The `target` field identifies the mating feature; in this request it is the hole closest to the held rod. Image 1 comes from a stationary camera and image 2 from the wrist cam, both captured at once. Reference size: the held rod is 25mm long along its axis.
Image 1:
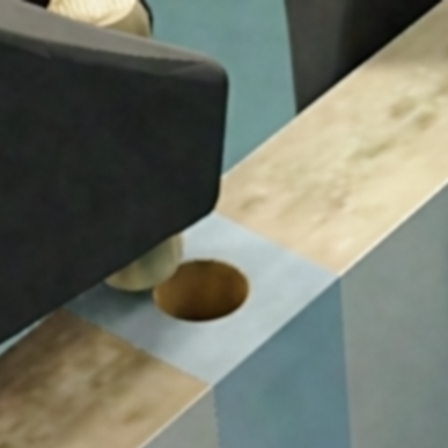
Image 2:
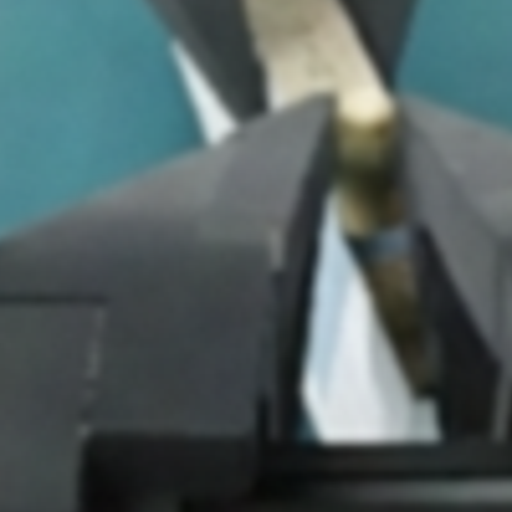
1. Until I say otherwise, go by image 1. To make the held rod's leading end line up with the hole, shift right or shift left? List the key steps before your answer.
Leading end at (138, 266), hole at (201, 290)
Gap along the axis ≈ 1.6 mm
Pushed straight in, it lands at (140, 281)
Its miss has a component of 60.1 px left
Scale that way ≈ 12.19 px/mm
Offset = 60.1 / 12.19 = 4.9 mm
Final answer: Right
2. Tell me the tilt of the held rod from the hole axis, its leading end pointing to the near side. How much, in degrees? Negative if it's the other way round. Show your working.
If it were straight, the held rod would be seen about 50° from end-on
It's seen about 54° from end-on
Its back end leans 54 - 50 = 4° to the far side, so its leading end points to the near side
Final answer: 4
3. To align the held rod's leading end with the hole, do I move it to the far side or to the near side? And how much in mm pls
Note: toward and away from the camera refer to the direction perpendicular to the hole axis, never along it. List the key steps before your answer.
Image 1: leading end at (138, 266), hole at (201, 290)
Image 2: leading end at (361, 219), hole at (385, 208)
Let g be the gap along the axis, d the offset away from image 1's camera, and s the offset to the right in image 1
s ≈ -4.9 mm
In image 1 it looks 2.3 mm out along the axis: 0.76 g + 0.65 d + 0.01 s = 2.3
In image 2 it looks -3.2 mm across the axis (right is positive): -0.96 d + 0.29 s = -3.2
Solving: g = 1.5 mm, d = 1.9 mm
Final answer: Near side, 1.9 mm
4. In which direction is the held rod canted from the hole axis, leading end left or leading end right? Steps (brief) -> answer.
Leading end at (138, 266)
20 mm back along its center line: (101, 58)
If it were straight, that would be at (116, 65)
The difference has a component of 13.9 px left
At about 13.19 px/mm, that's 13.9 / 13.19 = 1.1 mm
Its back end leans asin(1.1 / 20) = 3° that way, so its leading end points right
Final answer: Right
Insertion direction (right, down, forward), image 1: [-0.05, 0.69, 0.73]
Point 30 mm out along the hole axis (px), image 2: (411, 66)
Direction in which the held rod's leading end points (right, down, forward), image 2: [0.04, 0.64, 0.77]
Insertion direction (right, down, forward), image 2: [-0.04, 0.65, 0.76]
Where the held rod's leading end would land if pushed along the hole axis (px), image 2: (360, 226)
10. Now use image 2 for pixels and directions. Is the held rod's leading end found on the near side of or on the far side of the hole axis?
Near side
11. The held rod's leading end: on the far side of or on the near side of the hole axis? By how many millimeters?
Near side, 4.1 mm
